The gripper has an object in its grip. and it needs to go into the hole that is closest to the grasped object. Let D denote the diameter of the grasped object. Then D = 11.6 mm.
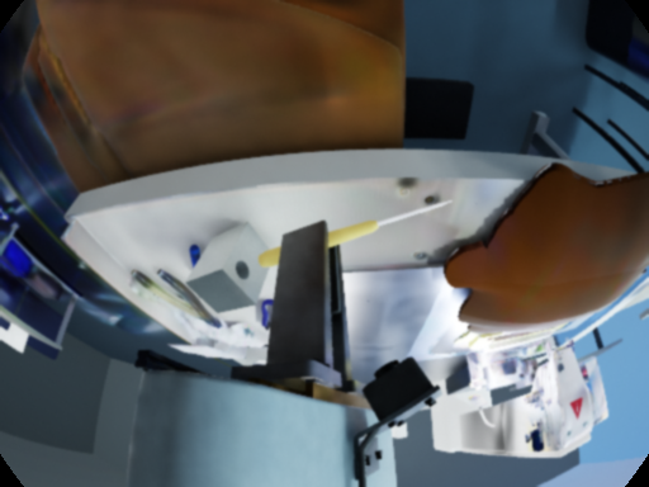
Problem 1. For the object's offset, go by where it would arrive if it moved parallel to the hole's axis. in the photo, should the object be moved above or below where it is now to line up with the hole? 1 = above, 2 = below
2
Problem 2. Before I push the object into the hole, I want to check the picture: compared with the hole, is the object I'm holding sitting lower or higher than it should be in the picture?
higher
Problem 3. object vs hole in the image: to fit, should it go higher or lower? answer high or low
low
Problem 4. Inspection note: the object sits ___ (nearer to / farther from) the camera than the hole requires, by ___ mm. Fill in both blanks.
Nearer to, 3 mm
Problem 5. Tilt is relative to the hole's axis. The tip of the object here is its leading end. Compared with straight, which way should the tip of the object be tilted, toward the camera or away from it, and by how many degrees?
Away from the camera, 4°
